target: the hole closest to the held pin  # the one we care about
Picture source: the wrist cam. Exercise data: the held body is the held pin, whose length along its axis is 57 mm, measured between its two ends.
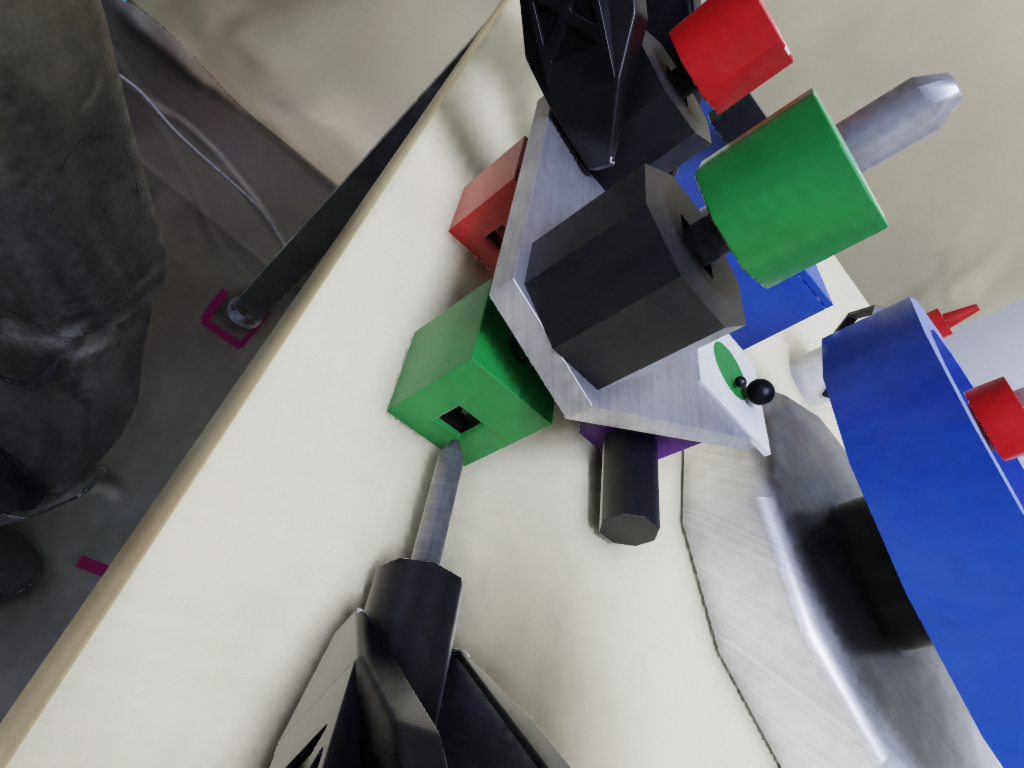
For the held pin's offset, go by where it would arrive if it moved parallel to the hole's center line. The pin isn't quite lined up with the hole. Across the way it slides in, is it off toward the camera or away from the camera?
away

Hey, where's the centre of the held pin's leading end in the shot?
(455, 441)

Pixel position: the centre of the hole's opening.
(459, 422)

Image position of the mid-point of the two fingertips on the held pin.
(383, 658)

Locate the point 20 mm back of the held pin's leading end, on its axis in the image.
(433, 530)

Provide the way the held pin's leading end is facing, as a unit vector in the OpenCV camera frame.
[0.13, -0.72, 0.68]

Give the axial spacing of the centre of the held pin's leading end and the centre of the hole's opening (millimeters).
2.7

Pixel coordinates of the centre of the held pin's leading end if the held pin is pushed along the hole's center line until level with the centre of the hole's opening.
(458, 431)

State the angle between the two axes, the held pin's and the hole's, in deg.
1
